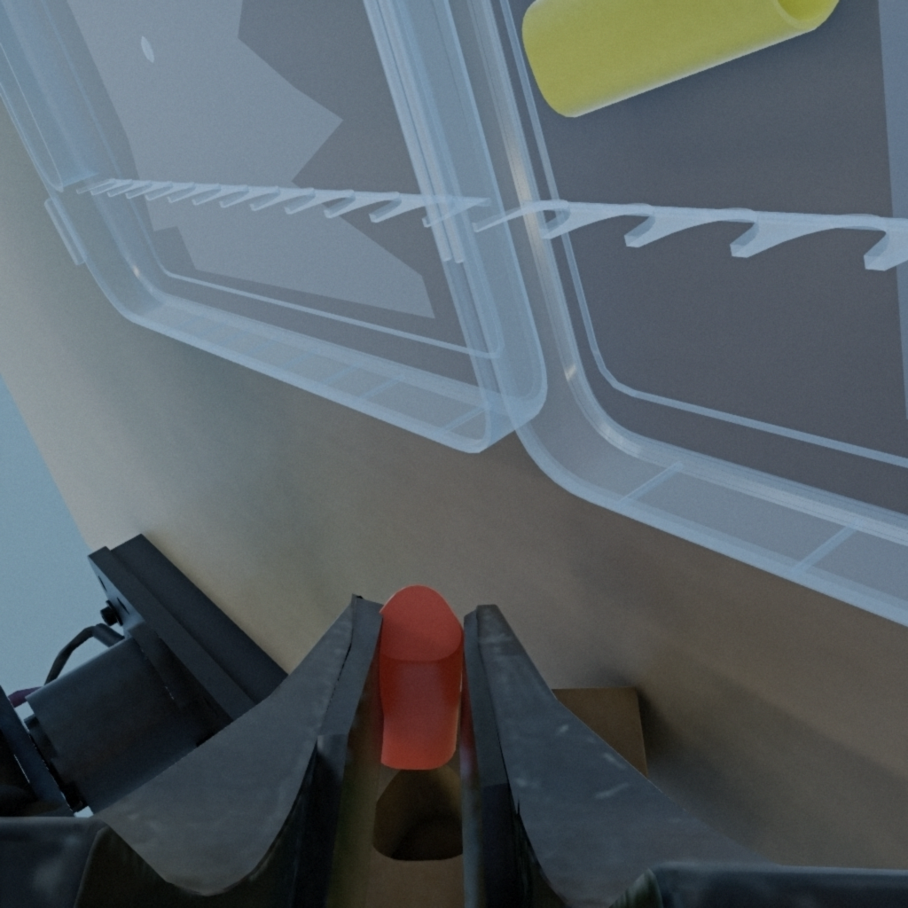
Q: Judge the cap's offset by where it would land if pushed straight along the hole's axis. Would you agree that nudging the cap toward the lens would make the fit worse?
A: No
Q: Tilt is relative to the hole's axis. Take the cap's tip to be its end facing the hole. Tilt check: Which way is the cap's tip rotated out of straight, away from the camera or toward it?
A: The tip is rotated 8° away from the camera.
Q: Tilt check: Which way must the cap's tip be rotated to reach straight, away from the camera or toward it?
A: The tip must be rotated 8° toward the camera.
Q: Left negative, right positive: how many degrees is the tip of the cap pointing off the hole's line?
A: -5°
